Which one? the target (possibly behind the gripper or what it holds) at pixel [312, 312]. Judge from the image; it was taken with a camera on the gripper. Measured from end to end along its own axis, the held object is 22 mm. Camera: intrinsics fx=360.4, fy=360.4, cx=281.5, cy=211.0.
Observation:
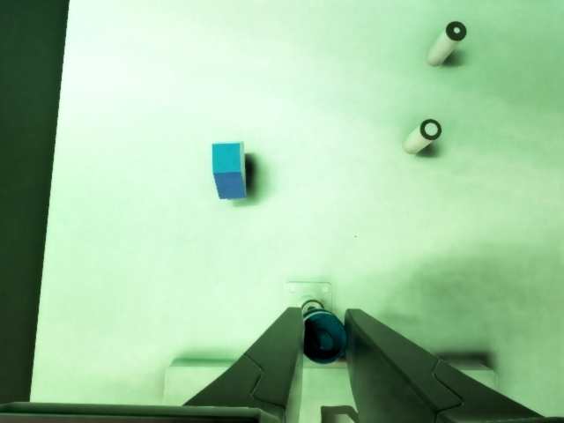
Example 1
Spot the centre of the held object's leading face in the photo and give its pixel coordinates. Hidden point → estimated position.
(318, 331)

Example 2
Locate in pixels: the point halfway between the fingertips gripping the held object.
(317, 325)

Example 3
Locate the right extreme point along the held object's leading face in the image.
(342, 331)

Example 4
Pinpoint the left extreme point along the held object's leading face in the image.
(295, 331)

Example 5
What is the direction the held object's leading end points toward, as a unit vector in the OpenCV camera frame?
[0.01, 0.20, 0.98]

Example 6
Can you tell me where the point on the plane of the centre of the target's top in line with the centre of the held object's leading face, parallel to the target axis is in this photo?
(316, 327)

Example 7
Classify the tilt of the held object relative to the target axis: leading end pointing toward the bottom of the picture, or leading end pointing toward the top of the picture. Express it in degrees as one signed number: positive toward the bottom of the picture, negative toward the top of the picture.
+5

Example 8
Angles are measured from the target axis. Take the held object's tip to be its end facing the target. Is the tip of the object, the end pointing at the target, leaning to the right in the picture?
Yes

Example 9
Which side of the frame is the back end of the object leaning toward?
Left

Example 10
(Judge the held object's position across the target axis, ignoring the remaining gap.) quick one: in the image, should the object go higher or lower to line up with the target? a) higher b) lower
a

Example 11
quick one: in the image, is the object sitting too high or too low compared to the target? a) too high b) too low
b
